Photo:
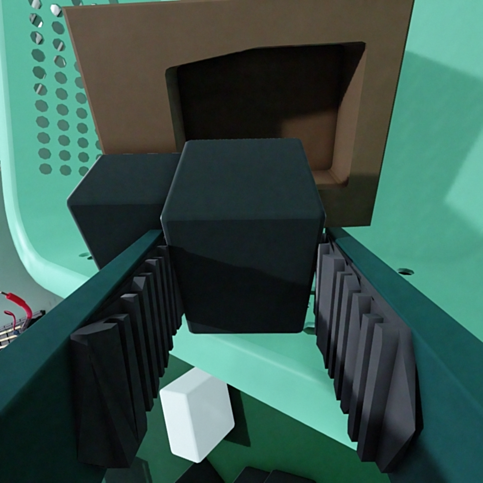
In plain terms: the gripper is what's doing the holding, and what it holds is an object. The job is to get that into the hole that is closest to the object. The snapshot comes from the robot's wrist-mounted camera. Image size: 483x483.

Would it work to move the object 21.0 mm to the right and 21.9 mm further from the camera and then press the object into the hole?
Not yet. That move goes the wrong way. Swing the object's back end 11 degrees nearer to the camera, pivoting on its leading end. Move the object 21.0 mm to the right and 21.9 mm nearer to the camera. Then slide it straight in.
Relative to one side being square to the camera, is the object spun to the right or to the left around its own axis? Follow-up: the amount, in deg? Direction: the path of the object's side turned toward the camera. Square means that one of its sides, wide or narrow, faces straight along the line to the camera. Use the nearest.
Left, 14 degrees
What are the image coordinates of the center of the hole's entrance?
(265, 128)
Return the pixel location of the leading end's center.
(205, 202)
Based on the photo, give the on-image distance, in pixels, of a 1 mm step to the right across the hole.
2.9
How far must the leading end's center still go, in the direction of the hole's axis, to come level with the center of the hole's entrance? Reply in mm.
Hard to tell when looking along the axis: about 6 to 18 mm. A look from the side would settle it.
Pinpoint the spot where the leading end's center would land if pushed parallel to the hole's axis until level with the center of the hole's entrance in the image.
(208, 187)
